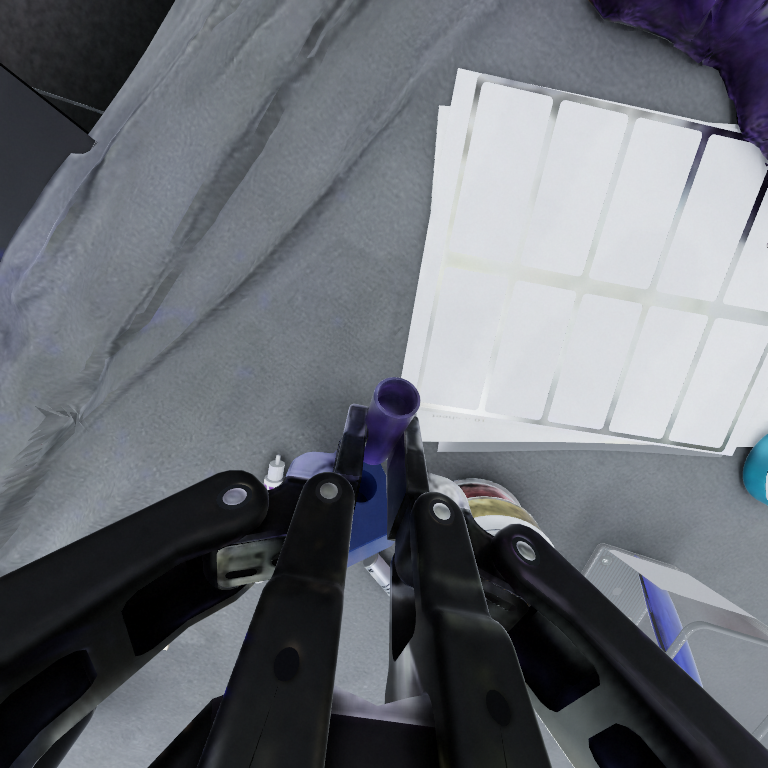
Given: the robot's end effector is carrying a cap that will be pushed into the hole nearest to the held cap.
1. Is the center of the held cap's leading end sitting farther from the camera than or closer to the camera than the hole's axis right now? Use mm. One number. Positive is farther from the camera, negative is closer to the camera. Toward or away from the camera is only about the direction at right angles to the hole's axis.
2.1
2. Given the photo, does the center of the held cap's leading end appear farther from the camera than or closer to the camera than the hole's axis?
farther
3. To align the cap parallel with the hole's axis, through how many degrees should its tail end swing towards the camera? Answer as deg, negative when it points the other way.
-11
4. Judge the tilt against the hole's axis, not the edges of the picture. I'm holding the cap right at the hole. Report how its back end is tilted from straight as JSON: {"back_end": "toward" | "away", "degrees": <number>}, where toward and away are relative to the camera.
{"back_end": "toward", "degrees": 11}
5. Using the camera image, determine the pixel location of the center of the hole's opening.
(360, 485)
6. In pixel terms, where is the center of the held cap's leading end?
(373, 448)
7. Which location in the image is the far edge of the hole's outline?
(365, 470)
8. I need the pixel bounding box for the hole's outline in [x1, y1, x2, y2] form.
[343, 469, 376, 502]
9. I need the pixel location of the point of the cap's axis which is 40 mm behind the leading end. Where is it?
(393, 404)
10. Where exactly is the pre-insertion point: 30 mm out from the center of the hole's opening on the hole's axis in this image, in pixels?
(370, 456)
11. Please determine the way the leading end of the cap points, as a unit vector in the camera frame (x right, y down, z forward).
[-0.19, 0.53, 0.83]
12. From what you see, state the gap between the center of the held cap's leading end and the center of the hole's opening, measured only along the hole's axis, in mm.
33.1 mm
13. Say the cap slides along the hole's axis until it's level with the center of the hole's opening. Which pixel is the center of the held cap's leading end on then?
(361, 481)
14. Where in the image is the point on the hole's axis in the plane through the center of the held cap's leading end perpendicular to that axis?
(371, 452)
